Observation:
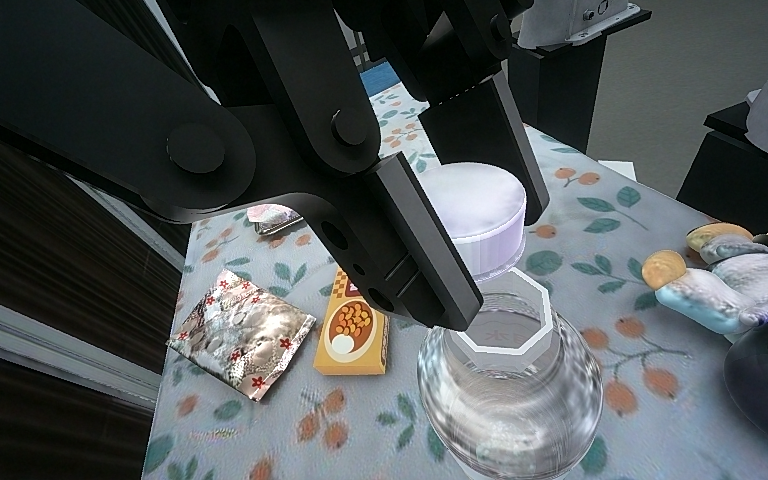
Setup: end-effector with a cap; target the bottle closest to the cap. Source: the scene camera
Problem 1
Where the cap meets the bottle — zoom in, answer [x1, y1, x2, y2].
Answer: [360, 210, 590, 440]
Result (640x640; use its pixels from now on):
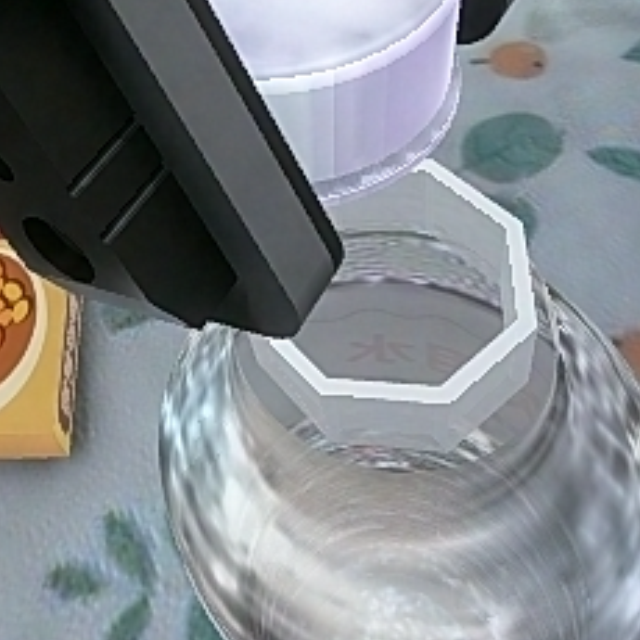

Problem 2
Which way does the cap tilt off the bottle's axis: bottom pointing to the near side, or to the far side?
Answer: Near side

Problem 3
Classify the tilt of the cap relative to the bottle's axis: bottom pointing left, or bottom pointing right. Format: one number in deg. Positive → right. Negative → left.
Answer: -4

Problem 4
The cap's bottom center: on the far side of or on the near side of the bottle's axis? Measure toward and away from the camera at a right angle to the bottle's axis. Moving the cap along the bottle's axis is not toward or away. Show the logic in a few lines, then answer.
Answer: Bottom at [272, 80], bottle at [379, 267]
Gap along the axis ≈ 12.3 mm
Pushed straight on, it lands at [288, 160]
Its miss has a component of 114.6 px to the far side
Scale that way ≈ 8.8 px/mm
Offset = 114.6 / 8.8 = 13.0 mm
So: Far side

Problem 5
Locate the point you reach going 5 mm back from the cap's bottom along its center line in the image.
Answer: [269, 39]

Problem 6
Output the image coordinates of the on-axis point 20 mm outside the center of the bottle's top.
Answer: [367, 127]

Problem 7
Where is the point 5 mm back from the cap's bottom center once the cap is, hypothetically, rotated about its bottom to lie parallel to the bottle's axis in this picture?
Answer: [265, 42]

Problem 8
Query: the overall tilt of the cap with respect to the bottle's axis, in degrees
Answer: 6 degrees
